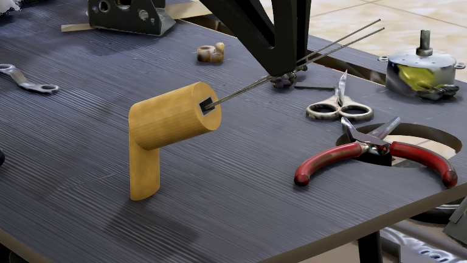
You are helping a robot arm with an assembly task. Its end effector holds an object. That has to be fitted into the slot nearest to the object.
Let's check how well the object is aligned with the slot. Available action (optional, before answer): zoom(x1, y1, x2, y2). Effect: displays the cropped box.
zoom(170, 50, 270, 150)
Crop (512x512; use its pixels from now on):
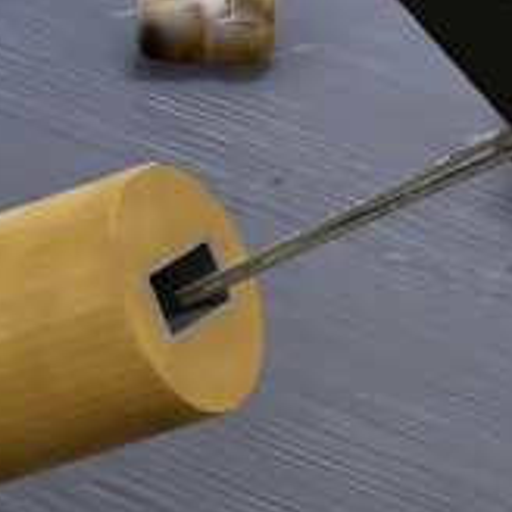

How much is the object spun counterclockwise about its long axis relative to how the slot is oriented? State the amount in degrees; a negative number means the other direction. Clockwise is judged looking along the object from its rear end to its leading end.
-1.8

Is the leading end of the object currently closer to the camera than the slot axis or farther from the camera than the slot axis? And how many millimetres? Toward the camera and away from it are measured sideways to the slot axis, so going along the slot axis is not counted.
Closer, 1 mm

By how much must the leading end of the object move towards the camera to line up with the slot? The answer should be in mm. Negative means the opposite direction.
-1

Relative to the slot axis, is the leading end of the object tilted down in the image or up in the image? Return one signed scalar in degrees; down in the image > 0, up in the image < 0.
6.3

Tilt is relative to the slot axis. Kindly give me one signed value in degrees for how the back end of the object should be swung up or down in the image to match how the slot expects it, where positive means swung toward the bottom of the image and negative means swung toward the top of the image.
+6.3°
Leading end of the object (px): [189, 295]
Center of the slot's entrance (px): [189, 288]
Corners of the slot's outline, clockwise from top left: [147, 276], [206, 240], [230, 298], [171, 336]
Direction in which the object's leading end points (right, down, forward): [-0.78, 0.36, 0.51]

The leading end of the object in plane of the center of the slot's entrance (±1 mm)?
Yes
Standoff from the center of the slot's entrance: 1 mm
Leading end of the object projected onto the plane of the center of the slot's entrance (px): [185, 296]
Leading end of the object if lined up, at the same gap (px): [194, 286]
